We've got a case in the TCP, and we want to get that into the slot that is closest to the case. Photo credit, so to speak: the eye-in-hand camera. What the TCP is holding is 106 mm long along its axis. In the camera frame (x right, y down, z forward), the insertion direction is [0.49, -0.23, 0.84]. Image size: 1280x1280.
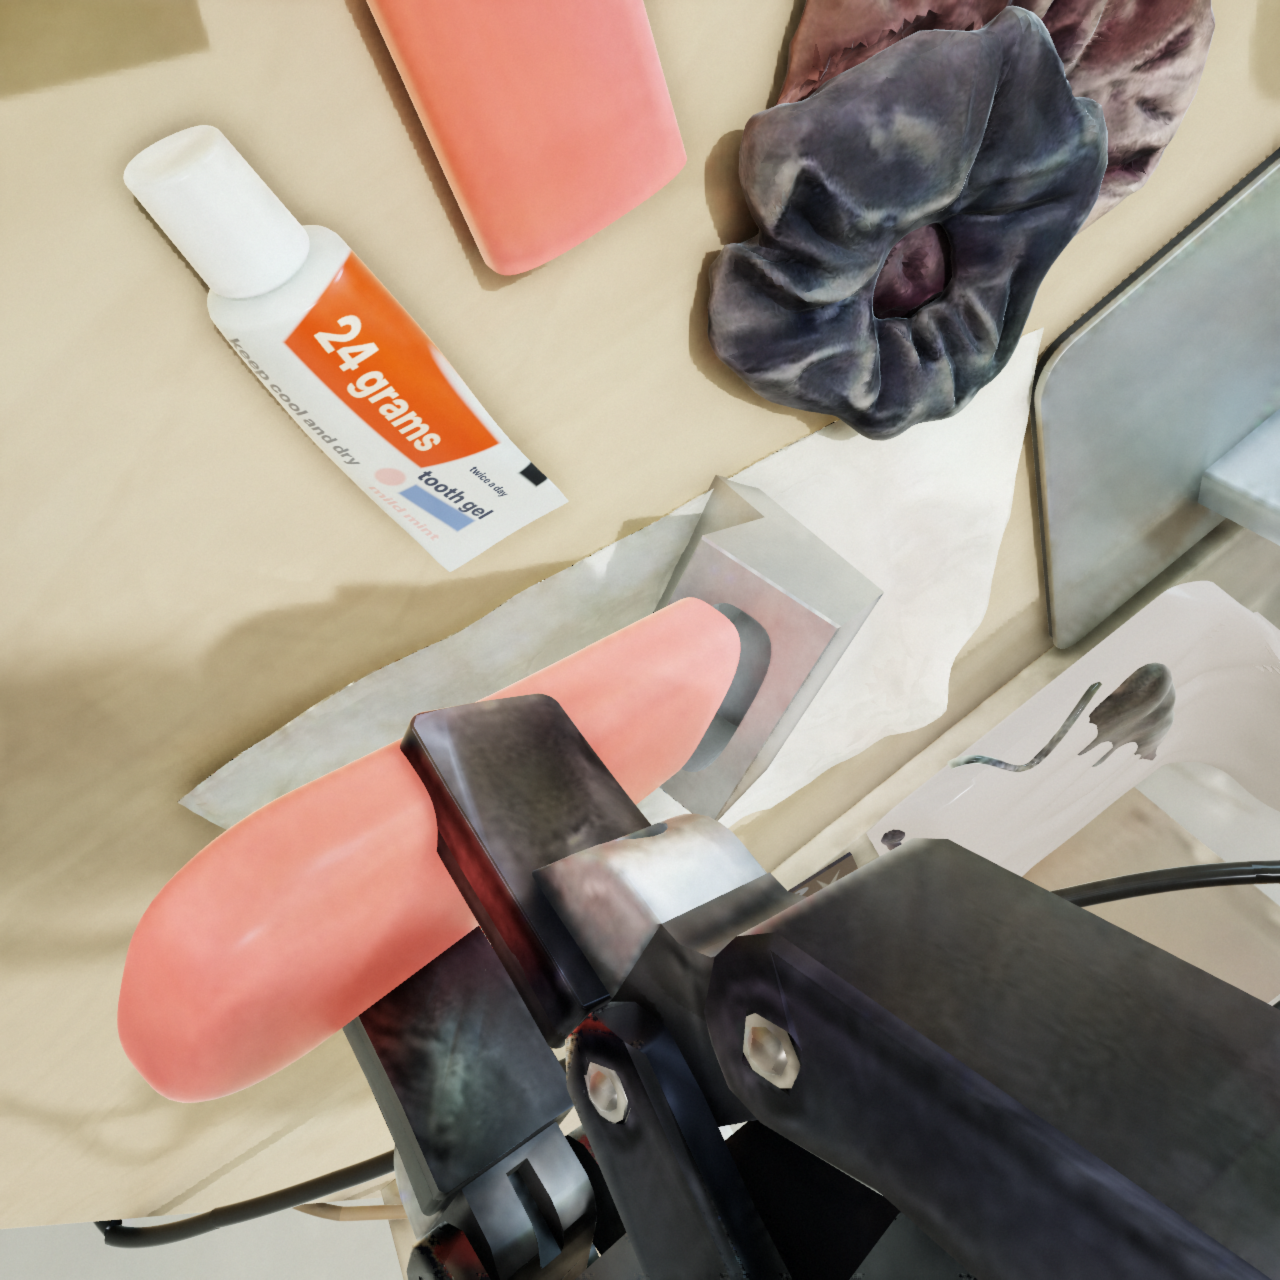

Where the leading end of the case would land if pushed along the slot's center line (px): (713, 668)
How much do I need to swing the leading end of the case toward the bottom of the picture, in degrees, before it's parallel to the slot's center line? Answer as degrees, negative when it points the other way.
0
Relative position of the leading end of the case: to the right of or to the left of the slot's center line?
Right
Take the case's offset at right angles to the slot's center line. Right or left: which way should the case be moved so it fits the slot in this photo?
left
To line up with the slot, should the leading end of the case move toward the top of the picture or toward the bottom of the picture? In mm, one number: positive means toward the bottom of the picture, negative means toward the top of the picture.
6
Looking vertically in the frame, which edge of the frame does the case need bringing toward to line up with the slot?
The bottom edge
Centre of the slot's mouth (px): (707, 691)
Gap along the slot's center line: 19 mm
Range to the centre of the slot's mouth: 18.2 cm
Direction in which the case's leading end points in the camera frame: [0.49, -0.24, 0.84]
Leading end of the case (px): (675, 692)
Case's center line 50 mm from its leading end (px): (526, 789)
